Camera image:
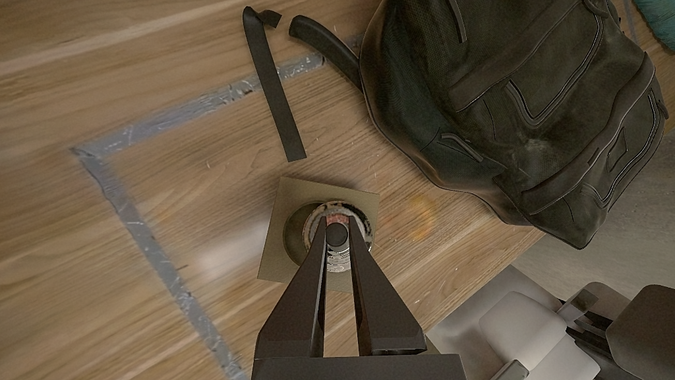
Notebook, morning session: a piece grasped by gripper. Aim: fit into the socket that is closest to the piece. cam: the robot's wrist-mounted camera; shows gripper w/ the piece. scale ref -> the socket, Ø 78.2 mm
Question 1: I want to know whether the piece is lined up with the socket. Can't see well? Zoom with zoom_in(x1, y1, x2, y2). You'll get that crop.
zoom_in(200, 130, 380, 310)
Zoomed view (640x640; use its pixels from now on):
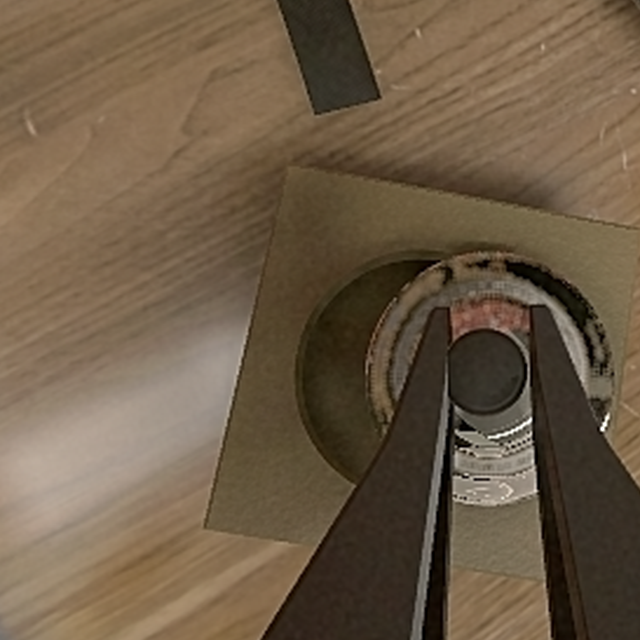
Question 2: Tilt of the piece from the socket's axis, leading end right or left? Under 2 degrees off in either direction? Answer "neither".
Right
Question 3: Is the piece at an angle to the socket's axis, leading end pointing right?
Yes
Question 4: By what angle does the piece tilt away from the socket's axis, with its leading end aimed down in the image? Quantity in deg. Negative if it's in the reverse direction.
-0.9
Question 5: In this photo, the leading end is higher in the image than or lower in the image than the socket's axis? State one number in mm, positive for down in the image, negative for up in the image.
1
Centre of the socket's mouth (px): x=420, y=371
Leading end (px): x=490, y=374
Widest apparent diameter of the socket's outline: 253 px
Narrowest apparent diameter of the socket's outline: 246 px
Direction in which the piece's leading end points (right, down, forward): [0.01, 0.19, 0.98]
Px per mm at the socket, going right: 3.2
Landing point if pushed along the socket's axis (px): x=487, y=375
